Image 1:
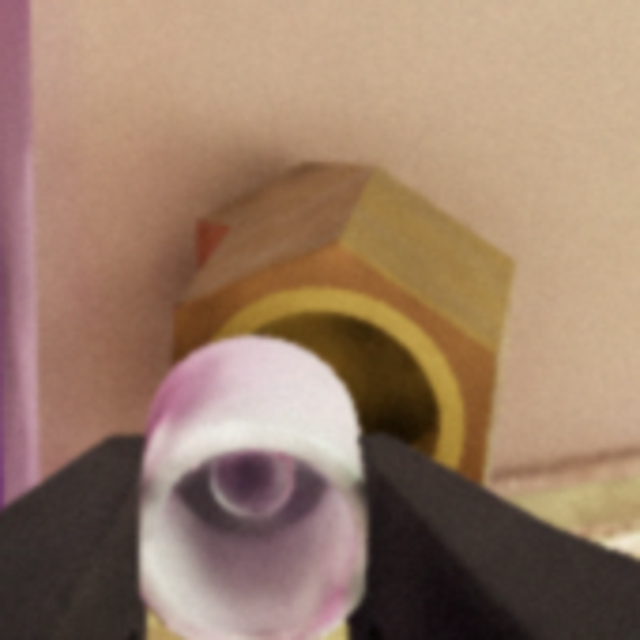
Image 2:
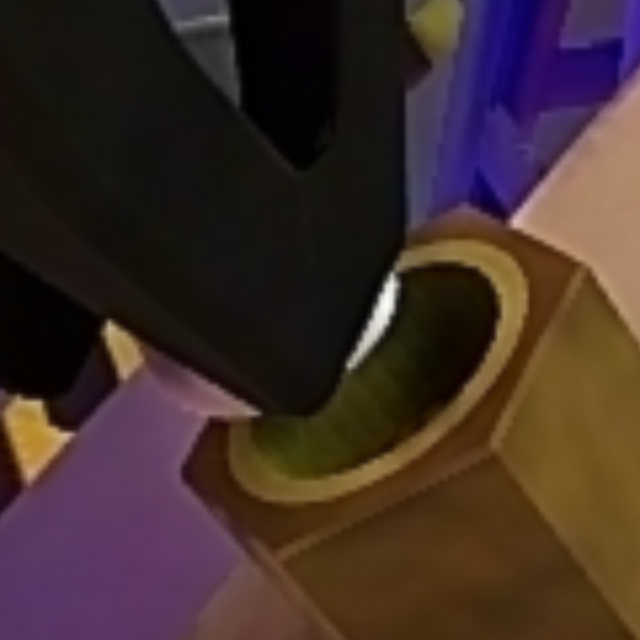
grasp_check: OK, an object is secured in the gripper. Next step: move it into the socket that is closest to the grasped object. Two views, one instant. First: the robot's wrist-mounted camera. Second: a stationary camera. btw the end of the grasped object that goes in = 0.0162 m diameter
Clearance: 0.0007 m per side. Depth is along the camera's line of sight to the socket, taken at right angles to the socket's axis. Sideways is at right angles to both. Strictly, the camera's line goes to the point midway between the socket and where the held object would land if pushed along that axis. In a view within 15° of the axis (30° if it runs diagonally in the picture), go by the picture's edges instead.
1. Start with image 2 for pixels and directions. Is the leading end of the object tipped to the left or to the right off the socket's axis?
Left

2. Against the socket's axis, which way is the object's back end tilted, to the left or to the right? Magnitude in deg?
Right, 10.5°

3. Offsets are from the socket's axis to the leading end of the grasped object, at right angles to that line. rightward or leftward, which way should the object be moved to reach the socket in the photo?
rightward

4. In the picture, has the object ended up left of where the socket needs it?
Yes

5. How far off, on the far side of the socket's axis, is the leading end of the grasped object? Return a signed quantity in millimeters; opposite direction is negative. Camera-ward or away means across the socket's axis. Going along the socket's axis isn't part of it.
3.8

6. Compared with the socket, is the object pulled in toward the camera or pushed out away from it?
Pushed out

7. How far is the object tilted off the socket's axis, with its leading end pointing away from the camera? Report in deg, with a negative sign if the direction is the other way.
8.1

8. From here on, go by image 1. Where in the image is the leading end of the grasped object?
[251, 434]

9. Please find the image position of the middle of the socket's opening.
[326, 417]

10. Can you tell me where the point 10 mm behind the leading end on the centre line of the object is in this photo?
[252, 493]

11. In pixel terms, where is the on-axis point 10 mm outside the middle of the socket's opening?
[301, 477]

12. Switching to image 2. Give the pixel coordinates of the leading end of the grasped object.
[275, 326]

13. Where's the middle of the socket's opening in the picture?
[373, 367]

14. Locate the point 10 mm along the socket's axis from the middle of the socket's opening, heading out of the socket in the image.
[285, 251]

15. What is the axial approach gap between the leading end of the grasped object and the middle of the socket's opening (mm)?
4.4 mm

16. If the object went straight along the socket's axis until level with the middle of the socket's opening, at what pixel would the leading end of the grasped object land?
[313, 374]

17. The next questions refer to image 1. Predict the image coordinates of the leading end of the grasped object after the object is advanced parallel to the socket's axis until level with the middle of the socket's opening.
[264, 409]

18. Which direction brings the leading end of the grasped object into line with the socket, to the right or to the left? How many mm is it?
Right, 4.6 mm

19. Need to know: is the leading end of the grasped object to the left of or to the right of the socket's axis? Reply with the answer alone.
Left
